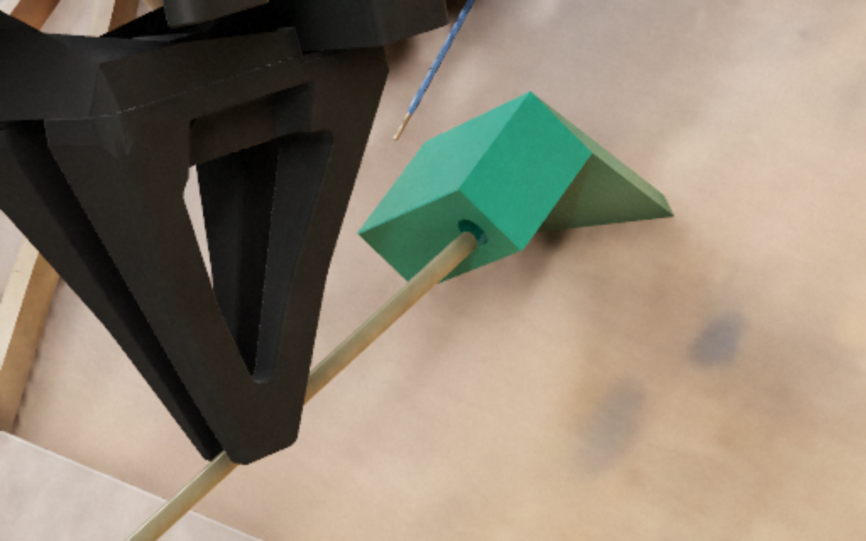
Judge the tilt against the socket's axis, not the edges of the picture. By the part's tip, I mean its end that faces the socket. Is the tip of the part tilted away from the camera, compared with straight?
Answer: Yes
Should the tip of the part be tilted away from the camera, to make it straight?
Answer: No
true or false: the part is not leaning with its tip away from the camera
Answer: false
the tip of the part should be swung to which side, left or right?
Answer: left
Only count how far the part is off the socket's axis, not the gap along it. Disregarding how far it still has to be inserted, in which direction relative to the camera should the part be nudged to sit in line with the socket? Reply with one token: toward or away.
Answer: toward
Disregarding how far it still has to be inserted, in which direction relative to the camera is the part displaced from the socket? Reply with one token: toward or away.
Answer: away
